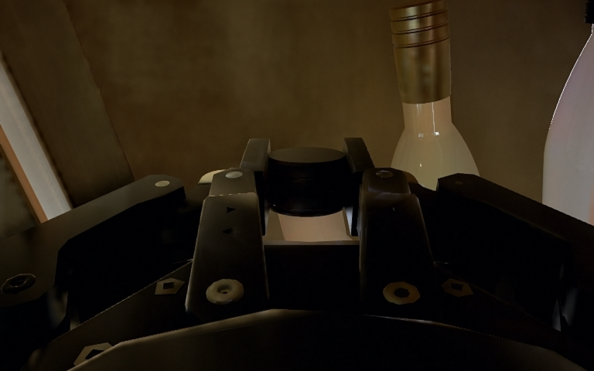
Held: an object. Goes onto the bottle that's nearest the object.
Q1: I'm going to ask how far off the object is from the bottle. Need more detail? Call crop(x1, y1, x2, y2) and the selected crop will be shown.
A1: crop(210, 120, 370, 280)
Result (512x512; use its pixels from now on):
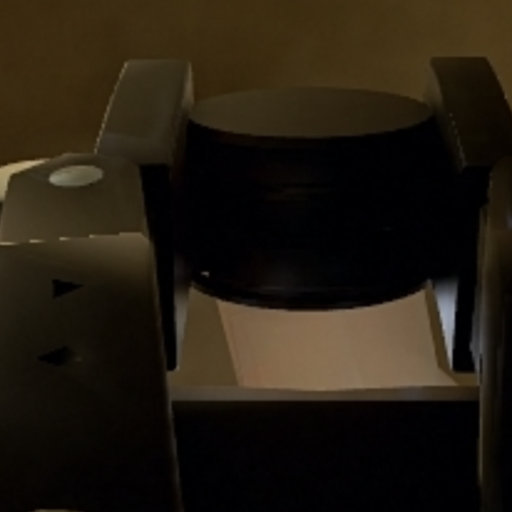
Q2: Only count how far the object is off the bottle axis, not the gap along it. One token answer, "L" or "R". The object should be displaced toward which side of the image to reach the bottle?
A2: R
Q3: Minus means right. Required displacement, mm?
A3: -1 mm
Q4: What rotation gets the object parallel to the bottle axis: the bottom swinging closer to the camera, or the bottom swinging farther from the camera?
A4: farther
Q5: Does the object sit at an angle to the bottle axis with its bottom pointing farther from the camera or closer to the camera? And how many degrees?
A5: closer, 7°
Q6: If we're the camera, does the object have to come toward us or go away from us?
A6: away from us
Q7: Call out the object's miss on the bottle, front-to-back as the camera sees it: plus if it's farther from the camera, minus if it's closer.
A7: -7 mm
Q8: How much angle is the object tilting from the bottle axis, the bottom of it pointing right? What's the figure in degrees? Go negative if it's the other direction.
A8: -12
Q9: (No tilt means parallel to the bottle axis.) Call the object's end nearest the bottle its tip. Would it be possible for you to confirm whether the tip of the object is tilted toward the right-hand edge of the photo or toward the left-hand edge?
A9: It is tilted toward the left-hand edge.
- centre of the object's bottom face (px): (309, 268)
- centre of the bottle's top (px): (316, 274)
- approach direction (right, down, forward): [0.20, 0.89, 0.40]
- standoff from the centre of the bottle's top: 4 mm
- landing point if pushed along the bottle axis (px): (316, 300)
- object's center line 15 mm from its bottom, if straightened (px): (283, 151)
